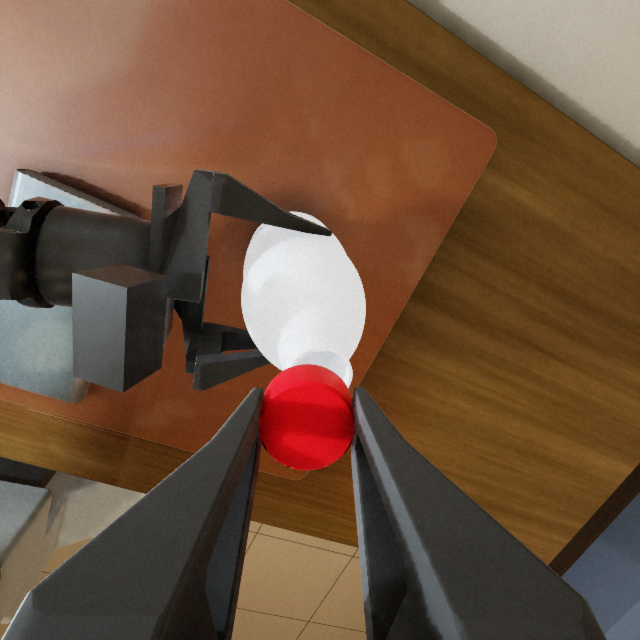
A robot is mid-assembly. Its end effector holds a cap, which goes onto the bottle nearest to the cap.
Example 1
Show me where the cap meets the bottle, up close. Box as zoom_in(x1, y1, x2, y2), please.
zoom_in(230, 310, 390, 470)
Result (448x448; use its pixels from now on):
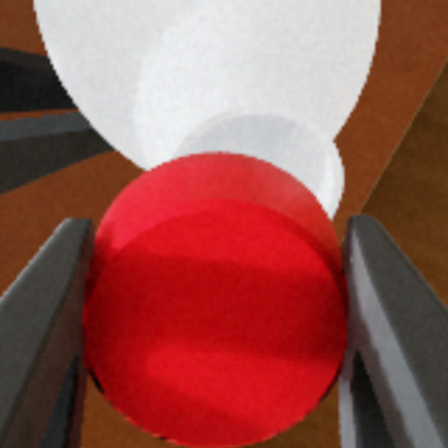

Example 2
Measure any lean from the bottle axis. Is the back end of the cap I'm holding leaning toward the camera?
Yes.

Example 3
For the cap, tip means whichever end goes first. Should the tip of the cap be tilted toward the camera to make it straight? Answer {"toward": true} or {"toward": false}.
{"toward": true}

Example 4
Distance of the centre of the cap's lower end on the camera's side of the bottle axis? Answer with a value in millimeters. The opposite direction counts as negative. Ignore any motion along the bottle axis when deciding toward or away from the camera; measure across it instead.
-2.3

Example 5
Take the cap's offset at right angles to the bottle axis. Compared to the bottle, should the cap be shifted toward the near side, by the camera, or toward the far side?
Toward the near side, 2.3 mm.

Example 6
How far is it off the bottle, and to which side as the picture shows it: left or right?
6.9 mm to the left

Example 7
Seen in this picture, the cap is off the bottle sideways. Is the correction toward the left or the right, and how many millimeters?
Toward the right, 6.9 mm

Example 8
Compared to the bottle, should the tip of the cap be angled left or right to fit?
Left.

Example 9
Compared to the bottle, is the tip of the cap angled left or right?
Right.
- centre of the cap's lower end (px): (216, 268)
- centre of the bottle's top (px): (254, 186)
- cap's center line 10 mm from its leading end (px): (216, 307)
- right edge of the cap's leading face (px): (339, 247)
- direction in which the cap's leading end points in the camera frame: [-0.03, -0.23, 0.97]
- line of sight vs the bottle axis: 30°
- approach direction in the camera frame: [-0.12, -0.35, 0.93]
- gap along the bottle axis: 13.9 mm
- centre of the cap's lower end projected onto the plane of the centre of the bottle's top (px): (208, 211)
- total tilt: 9°
